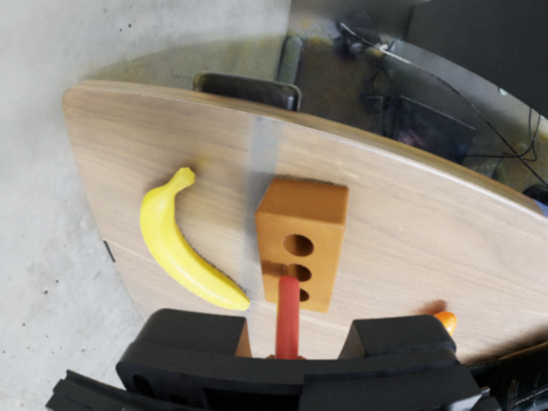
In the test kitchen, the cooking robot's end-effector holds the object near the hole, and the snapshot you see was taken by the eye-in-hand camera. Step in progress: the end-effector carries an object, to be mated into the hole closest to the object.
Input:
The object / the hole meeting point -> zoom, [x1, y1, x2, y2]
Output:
[230, 220, 380, 370]
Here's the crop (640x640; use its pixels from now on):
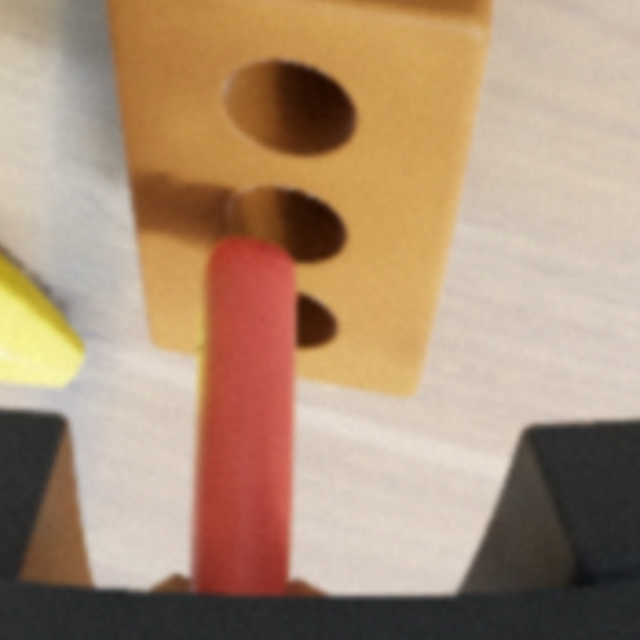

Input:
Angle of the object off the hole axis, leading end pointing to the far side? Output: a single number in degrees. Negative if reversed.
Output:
0

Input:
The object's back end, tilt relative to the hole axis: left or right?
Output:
Right

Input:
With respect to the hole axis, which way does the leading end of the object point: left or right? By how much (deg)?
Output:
9 deg left

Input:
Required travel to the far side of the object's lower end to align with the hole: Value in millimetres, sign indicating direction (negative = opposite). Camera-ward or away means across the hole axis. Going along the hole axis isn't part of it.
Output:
-0.9

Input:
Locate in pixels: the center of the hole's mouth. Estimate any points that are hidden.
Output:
(285, 226)

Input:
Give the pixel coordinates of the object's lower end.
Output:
(249, 249)

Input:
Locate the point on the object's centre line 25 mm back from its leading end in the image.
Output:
(232, 386)

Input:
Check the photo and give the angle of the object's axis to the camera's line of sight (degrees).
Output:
55

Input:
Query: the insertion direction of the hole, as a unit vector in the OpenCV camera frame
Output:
[0.28, -0.60, 0.75]

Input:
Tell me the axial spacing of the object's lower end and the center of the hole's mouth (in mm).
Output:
5.9

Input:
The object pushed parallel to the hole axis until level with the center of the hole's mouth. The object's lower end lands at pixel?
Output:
(257, 222)
